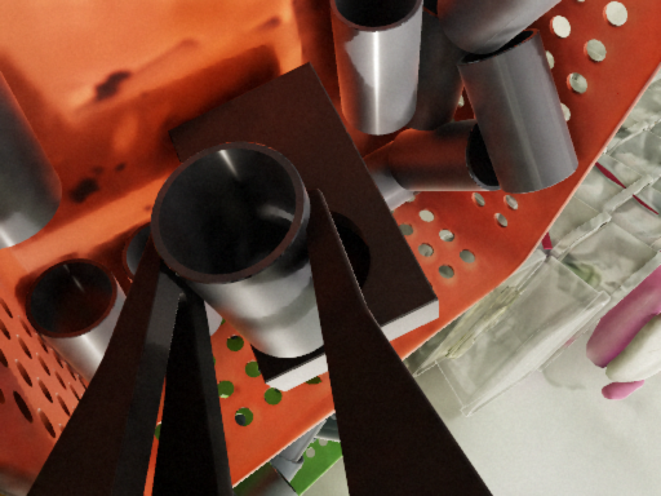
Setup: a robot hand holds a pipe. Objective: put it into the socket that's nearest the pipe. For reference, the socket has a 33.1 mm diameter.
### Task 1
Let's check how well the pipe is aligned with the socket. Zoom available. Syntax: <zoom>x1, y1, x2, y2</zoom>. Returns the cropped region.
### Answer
<zoom>90, 96, 490, 496</zoom>
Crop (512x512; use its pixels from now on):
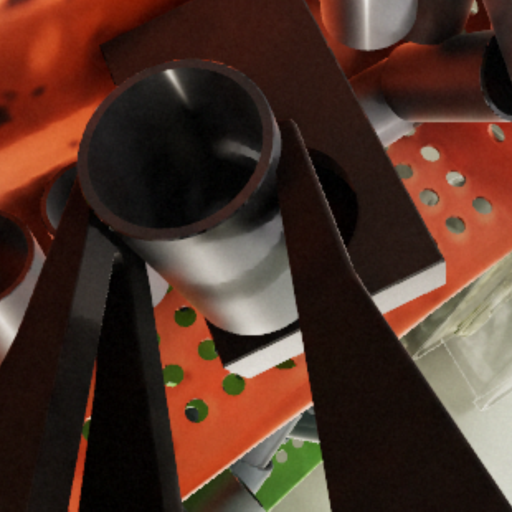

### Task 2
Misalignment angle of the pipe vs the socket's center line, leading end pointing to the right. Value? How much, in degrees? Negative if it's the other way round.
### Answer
-1.1

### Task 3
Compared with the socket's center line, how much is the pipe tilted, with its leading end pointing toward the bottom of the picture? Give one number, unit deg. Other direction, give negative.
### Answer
4.7

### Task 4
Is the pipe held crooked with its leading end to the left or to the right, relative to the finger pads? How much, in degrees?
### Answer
left, 0.4 degrees

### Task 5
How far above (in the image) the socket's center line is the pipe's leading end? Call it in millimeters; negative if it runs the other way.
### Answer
-13.7

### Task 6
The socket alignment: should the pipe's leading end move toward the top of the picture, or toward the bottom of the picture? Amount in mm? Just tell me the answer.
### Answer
up, 13.7 mm

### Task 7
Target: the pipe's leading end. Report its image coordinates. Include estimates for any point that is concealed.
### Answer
[255, 265]

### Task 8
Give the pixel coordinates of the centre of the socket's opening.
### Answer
[285, 212]

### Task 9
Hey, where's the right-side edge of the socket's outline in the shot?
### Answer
[357, 207]

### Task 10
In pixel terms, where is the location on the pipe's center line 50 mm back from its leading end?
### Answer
[184, 159]

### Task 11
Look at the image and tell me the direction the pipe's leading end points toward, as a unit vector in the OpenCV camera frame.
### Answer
[0.16, 0.41, 0.90]

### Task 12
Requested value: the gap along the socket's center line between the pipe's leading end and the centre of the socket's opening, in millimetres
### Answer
5.9 mm

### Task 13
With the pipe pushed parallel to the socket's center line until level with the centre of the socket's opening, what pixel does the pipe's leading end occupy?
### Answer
[262, 271]
